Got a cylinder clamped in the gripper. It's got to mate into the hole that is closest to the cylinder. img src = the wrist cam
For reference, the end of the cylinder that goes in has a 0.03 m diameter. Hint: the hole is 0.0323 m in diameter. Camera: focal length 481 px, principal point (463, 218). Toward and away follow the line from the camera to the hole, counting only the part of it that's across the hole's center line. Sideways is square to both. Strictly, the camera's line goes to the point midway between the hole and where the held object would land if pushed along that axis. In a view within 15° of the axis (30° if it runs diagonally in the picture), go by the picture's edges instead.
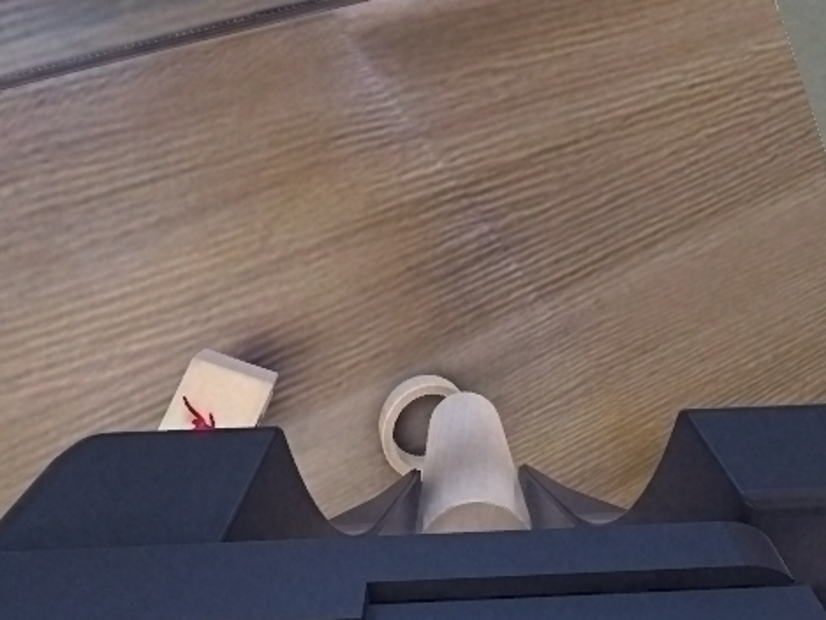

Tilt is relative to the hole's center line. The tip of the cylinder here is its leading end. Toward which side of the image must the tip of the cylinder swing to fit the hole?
Left

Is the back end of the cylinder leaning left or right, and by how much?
Left, 11°

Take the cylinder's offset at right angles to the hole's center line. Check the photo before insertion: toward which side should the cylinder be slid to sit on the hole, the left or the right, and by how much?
The left, 13.2 mm

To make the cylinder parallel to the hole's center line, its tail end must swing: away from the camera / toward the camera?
away

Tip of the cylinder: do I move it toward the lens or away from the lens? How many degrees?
Toward the lens, 9°
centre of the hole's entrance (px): (430, 432)
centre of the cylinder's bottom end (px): (465, 428)
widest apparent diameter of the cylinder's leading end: 74 px
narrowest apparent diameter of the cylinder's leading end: 72 px
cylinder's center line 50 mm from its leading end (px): (469, 485)
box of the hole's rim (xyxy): [392, 393, 466, 471]
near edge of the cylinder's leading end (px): (447, 396)
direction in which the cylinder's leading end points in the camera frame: [-0.02, 0.08, 1.00]
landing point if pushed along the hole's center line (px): (455, 415)
